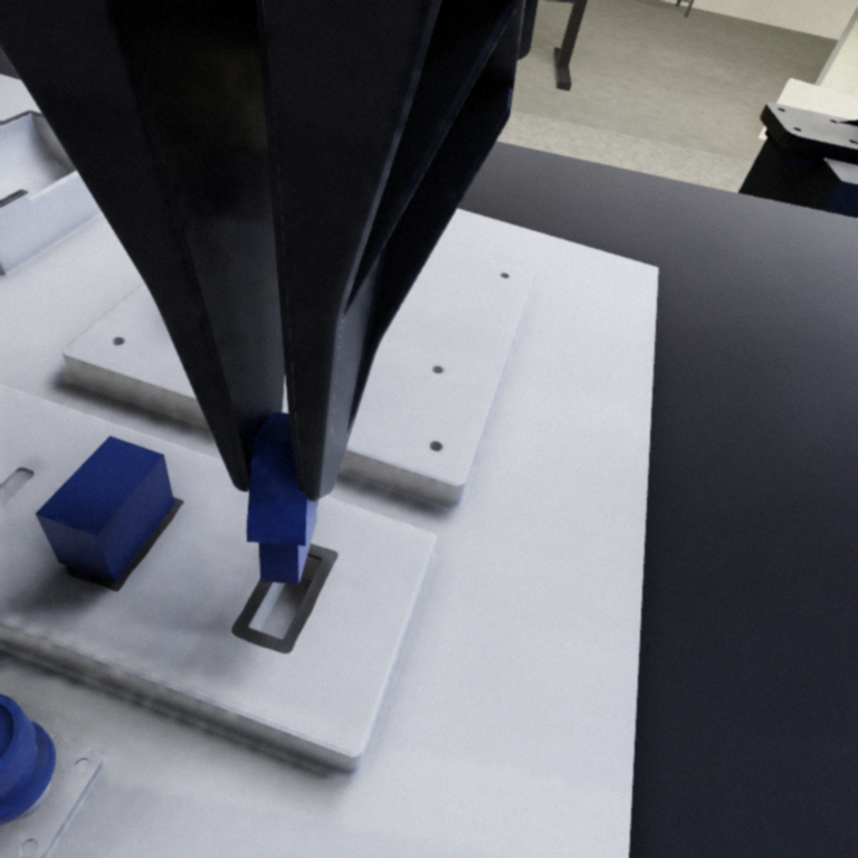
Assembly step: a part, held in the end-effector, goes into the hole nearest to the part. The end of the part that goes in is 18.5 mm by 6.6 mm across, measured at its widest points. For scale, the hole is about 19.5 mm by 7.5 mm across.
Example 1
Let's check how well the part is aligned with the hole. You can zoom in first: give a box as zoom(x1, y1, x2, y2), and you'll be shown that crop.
zoom(90, 340, 460, 710)
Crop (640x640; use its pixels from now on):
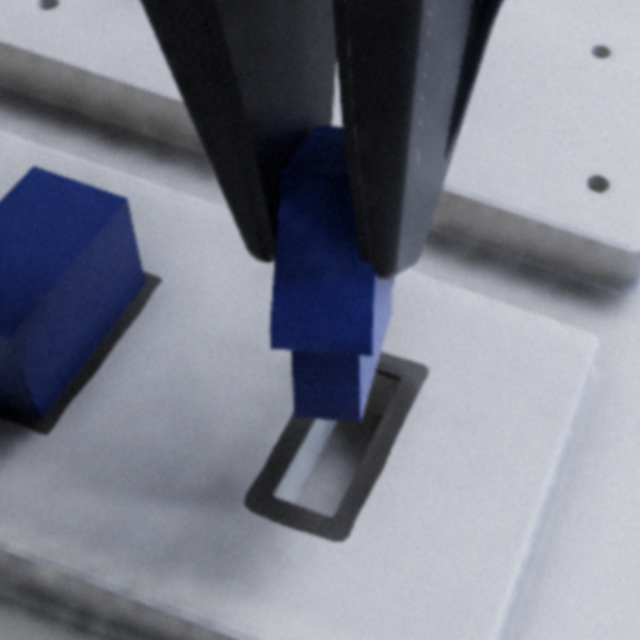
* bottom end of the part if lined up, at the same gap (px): (340, 364)
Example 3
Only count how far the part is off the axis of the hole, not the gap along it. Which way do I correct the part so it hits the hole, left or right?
left
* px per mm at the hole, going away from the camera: 7.7
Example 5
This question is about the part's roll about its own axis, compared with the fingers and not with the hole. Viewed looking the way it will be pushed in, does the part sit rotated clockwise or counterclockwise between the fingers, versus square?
counterclockwise
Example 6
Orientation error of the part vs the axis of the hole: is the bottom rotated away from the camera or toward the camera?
toward
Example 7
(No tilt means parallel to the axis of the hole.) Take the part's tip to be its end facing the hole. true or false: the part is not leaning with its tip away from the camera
true
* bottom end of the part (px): (346, 361)
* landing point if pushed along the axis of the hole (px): (346, 430)
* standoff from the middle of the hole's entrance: 14.8 mm
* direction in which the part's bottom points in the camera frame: [-0.08, 0.88, 0.46]
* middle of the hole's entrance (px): (340, 433)
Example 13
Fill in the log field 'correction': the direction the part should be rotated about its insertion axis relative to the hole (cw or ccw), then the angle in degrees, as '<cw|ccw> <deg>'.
cw 13.7
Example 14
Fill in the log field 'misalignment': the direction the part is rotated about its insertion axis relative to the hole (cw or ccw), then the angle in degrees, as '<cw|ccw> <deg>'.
ccw 13.7
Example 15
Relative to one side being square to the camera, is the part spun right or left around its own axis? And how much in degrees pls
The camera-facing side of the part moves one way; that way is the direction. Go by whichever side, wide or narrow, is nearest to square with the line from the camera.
12.4° left
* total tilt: 18.7°
